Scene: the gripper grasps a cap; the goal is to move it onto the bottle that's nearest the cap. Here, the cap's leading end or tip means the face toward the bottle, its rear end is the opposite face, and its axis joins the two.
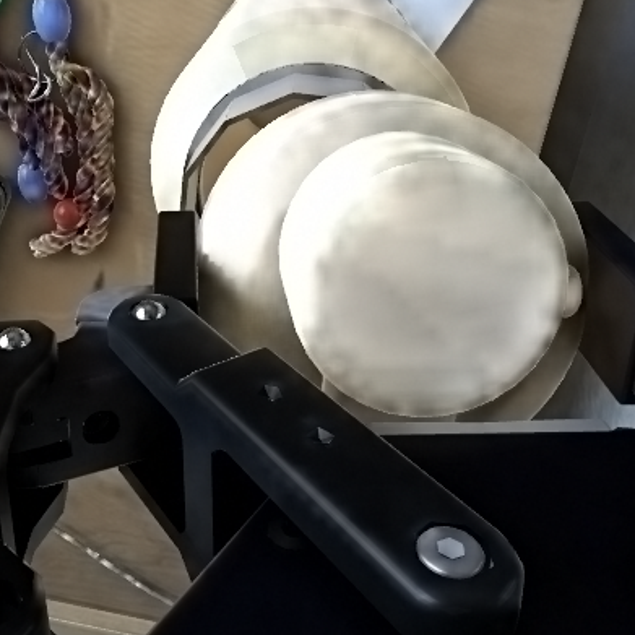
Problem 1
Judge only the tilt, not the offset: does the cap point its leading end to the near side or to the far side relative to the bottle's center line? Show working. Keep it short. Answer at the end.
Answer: Leading end at [367, 263]
30 mm back along its center line: [400, 315]
If it were straight, that would be at [379, 332]
The difference has a component of 14.1 px to the near side
At about 5.35 px/mm, that's 14.1 / 5.35 = 2.6 mm
Its rear end leans asin(2.6 / 30) = 5° that way, so its leading end points to the far side
=> far side
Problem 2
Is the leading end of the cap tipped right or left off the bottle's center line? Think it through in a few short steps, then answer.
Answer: Leading end at [367, 263]
30 mm back along its center line: [400, 315]
If it were straight, that would be at [379, 332]
The difference has a component of 22.7 px right
At about 6.05 px/mm, that's 22.7 / 6.05 = 3.8 mm
Its rear end leans asin(3.8 / 30) = 7° that way, so its leading end points left
=> left
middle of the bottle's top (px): [310, 227]
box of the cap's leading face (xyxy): [195, 90, 541, 421]
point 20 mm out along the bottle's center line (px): [310, 260]
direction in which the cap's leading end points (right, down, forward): [0.01, -0.22, 0.98]
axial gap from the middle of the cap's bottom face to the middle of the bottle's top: 23.8 mm
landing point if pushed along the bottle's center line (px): [360, 223]
